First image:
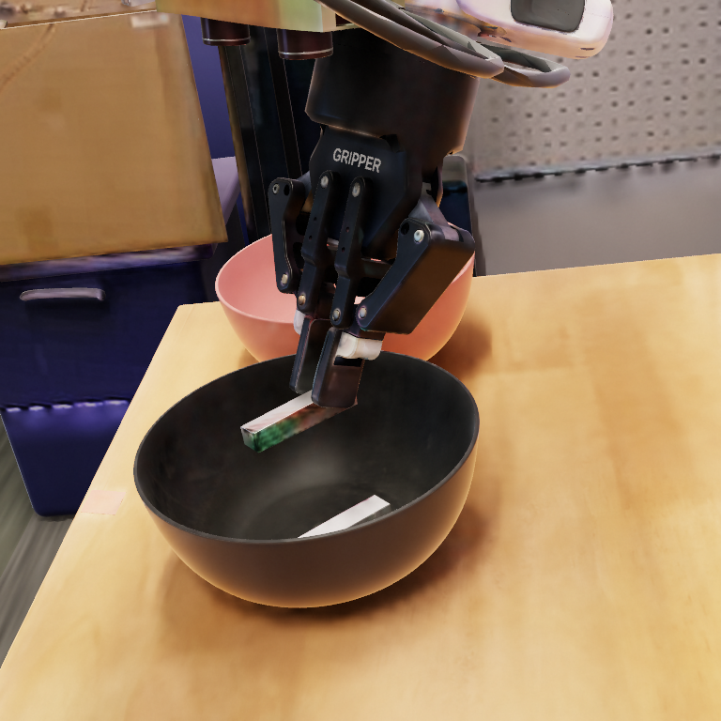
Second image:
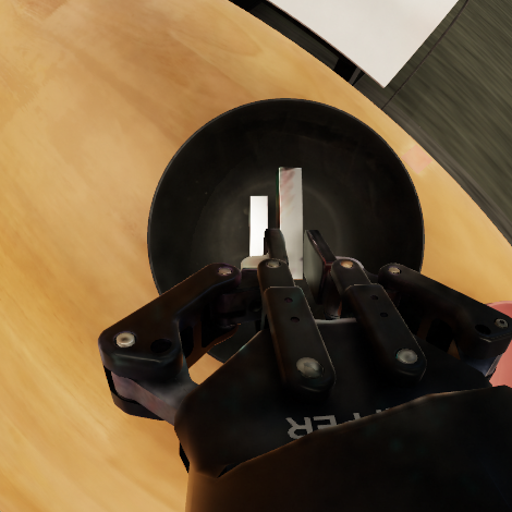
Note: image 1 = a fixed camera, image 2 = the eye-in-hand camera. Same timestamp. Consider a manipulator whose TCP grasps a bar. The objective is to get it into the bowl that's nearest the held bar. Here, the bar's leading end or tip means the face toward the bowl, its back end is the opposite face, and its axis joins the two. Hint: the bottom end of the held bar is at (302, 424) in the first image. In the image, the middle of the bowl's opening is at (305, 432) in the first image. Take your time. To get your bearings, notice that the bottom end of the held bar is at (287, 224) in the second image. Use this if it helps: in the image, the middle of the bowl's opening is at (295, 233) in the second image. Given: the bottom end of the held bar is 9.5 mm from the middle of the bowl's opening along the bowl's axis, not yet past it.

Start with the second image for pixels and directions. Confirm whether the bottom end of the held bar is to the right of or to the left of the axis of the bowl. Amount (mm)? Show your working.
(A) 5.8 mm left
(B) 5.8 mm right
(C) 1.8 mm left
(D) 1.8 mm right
Leading end at (287, 224), bowl at (295, 233)
Gap along the axis ≈ 9.5 mm
Pushed straight in, it lands at (285, 226)
Its miss has a component of 10.0 px to the left
Scale that way ≈ 1.73 px/mm
Offset = 10.0 / 1.73 = 5.8 mm
Answer: A
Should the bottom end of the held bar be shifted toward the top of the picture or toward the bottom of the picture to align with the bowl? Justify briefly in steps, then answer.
Leading end at (287, 224), bowl at (295, 233)
Gap along the axis ≈ 9.5 mm
Pushed straight in, it lands at (285, 226)
Its miss has a component of 7.5 px toward the top of the picture
Scale that way ≈ 1.75 px/mm
Offset = 7.5 / 1.75 = 4.3 mm
Answer: down
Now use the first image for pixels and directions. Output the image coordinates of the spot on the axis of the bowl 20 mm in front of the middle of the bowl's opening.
(298, 397)
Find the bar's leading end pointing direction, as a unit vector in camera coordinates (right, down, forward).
[0.15, 0.88, 0.44]
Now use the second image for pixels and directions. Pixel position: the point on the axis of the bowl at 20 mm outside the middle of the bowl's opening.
(301, 230)
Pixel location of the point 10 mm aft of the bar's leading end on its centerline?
(290, 222)
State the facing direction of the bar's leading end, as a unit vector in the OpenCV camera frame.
[0.02, 0.18, 0.98]
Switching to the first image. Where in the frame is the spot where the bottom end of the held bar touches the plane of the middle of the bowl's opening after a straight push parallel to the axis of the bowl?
(305, 440)
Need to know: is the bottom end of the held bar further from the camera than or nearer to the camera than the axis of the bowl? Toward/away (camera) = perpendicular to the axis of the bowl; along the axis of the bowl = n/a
nearer
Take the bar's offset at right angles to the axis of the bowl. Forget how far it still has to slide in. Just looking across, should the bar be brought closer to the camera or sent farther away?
farther away
